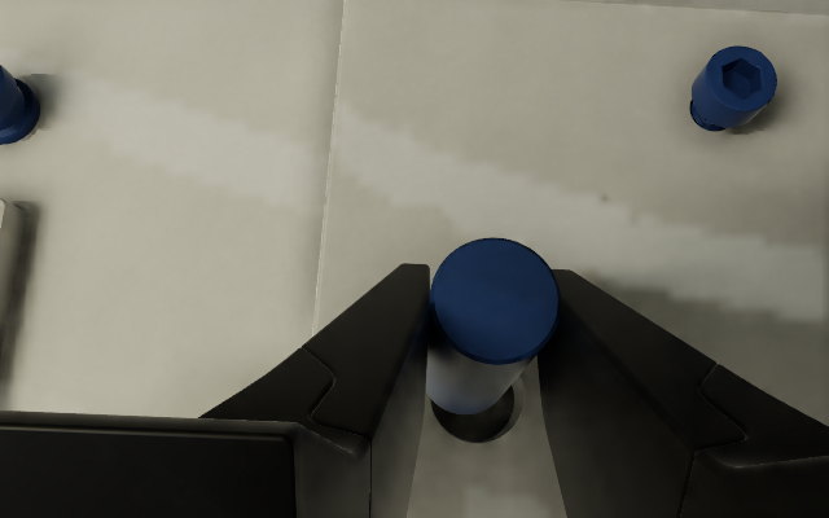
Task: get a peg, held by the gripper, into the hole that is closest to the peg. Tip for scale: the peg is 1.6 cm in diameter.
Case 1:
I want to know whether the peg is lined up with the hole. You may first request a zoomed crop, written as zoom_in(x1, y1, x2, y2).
zoom_in(350, 250, 610, 510)
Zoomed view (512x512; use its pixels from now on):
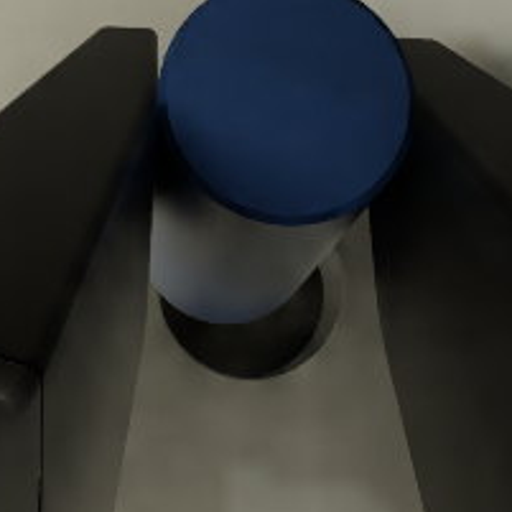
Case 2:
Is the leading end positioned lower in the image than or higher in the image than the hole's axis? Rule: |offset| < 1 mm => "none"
higher
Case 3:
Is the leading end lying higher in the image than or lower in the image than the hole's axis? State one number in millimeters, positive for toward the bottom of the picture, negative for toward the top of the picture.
-4.2
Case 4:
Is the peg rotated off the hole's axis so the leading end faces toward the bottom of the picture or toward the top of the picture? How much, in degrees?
down, 5 degrees
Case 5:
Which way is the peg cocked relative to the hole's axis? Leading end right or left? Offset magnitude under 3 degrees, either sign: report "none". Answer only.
none
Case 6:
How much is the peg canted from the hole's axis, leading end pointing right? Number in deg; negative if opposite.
-1
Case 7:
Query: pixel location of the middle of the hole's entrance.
(250, 284)
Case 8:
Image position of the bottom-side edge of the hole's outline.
(252, 378)
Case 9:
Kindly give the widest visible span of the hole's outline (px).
185 px
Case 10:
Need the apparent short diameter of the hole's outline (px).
180 px
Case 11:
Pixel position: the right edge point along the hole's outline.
(342, 284)
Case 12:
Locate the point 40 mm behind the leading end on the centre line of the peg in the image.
(272, 131)
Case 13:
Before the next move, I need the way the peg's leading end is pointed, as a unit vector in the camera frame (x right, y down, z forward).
[-0.02, 0.31, 0.95]
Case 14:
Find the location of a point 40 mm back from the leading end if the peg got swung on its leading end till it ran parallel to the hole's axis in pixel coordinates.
(260, 181)
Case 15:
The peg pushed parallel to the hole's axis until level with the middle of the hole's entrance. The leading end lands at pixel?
(224, 237)
